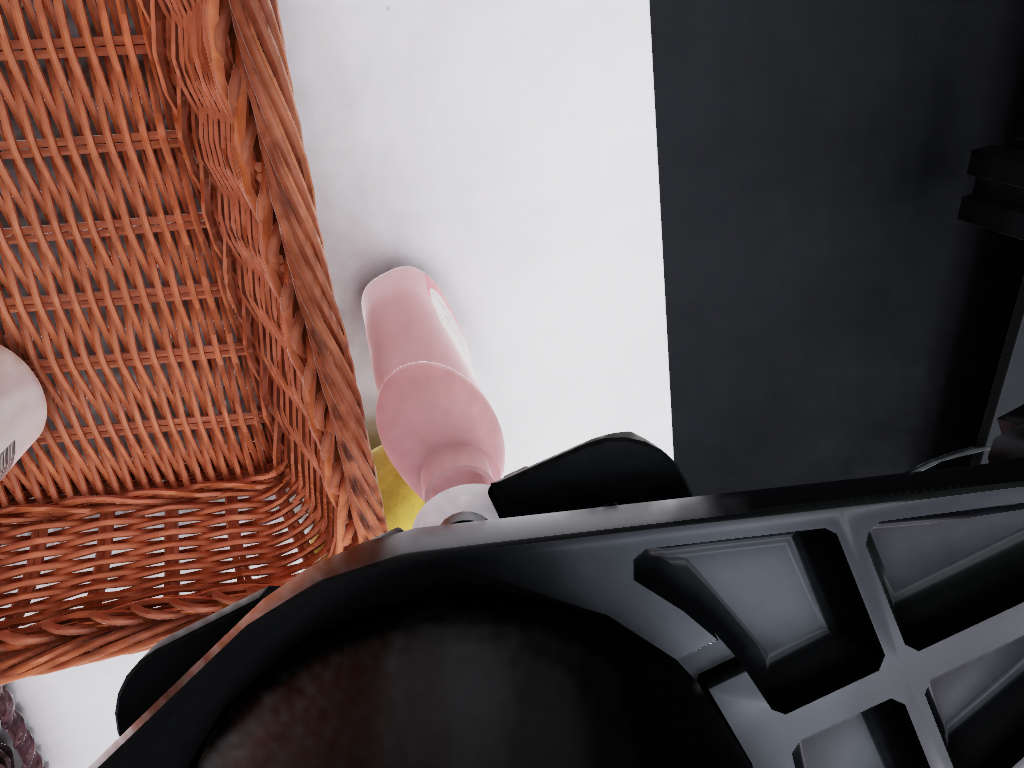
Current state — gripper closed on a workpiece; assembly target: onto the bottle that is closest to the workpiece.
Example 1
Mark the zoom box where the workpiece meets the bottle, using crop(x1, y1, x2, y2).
crop(380, 420, 550, 590)
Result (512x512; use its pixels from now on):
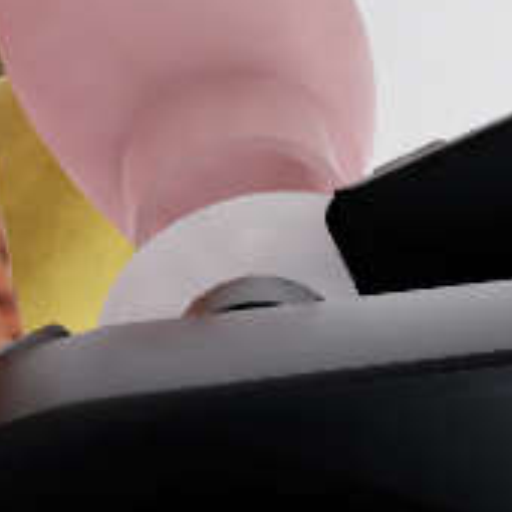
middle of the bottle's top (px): (242, 223)
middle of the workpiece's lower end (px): (270, 331)
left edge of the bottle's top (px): (135, 253)
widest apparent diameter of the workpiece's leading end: 350 px
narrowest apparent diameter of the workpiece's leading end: 274 px
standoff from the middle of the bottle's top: 15 mm
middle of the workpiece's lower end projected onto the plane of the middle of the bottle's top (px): (241, 218)
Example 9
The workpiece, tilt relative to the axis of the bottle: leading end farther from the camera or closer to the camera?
farther
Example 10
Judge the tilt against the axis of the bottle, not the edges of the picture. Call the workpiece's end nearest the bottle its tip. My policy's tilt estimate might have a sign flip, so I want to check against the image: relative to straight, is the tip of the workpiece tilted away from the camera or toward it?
The tip is tilted away from the camera.
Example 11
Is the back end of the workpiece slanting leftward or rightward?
It slants leftward.
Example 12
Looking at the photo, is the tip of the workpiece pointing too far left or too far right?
It's pointing too far right.
